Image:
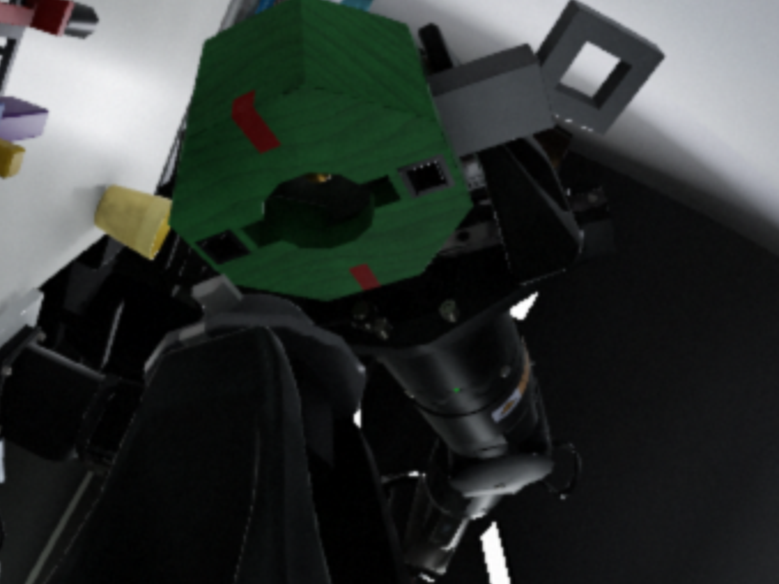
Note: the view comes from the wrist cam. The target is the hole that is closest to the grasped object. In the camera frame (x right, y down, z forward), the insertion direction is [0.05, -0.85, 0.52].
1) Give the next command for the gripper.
Tilt the grasped object's back end 8 degrees to the far side, pivoting on its leading end. Move the grasped object 13.2 mm right and 1.4 mm to the near side. Then push it straight in.

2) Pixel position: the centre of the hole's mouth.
[319, 213]

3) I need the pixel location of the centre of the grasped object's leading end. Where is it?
[256, 328]

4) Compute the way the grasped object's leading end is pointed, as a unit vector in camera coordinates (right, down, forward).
[0.04, -0.77, 0.63]

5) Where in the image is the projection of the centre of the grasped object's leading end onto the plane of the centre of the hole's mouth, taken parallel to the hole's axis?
[262, 217]
